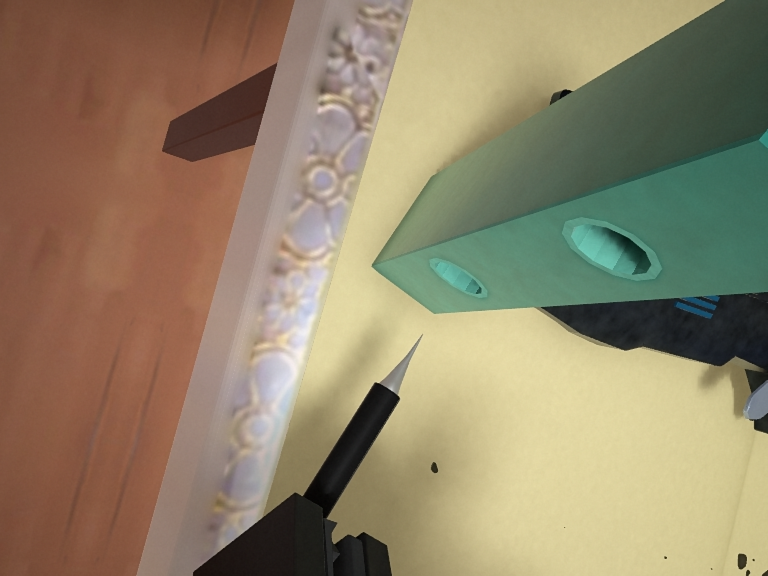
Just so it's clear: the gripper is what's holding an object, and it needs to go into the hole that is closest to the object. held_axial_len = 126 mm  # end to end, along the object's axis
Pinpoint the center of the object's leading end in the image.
(423, 333)

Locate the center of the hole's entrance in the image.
(458, 278)

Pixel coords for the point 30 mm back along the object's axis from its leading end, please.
(345, 457)

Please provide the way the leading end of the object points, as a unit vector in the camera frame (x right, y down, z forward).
[0.53, -0.81, 0.23]

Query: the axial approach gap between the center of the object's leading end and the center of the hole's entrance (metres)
0.0155 m

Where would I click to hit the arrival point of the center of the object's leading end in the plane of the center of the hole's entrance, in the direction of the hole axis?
(460, 274)

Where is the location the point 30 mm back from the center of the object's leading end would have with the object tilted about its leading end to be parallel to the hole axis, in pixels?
(345, 457)

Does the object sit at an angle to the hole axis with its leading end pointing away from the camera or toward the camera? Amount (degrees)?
0°

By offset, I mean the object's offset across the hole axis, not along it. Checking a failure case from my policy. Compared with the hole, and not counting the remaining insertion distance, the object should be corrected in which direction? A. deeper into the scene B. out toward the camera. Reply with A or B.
A

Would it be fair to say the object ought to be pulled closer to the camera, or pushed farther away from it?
pushed
